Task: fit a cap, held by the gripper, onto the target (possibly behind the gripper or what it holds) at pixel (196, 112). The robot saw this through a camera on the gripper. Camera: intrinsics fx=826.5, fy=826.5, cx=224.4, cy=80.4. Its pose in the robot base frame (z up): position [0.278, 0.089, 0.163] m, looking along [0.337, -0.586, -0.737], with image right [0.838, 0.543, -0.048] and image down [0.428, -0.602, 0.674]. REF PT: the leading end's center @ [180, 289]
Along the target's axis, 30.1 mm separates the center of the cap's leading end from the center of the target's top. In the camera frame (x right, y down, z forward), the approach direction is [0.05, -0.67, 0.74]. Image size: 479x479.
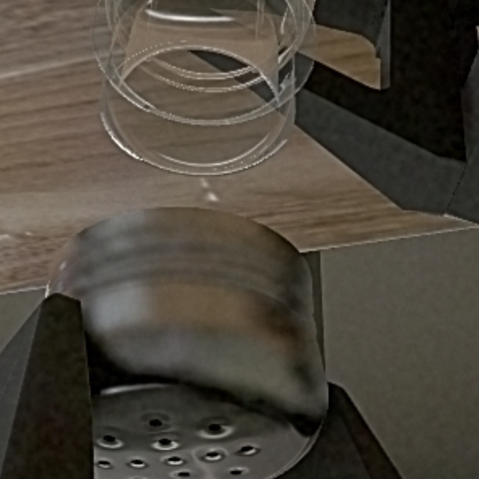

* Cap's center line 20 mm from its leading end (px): [175, 446]
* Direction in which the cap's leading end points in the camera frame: [-0.01, -0.67, 0.74]
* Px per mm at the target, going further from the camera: 4.7
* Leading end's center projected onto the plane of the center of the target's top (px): [197, 120]

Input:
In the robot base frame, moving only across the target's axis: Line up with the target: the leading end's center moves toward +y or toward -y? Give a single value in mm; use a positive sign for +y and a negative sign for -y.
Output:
1

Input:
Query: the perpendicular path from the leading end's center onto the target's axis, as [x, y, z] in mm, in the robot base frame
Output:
[-1.1, 1.5, 0.0]

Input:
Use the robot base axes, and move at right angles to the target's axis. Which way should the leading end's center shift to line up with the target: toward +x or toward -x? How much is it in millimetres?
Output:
-x, 1 mm

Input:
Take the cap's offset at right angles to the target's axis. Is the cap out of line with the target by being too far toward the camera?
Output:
No

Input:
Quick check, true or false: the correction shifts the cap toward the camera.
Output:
True

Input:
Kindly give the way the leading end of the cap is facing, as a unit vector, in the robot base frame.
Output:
[-0.05, -0.03, -1.00]
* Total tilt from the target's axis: 3.3 degrees
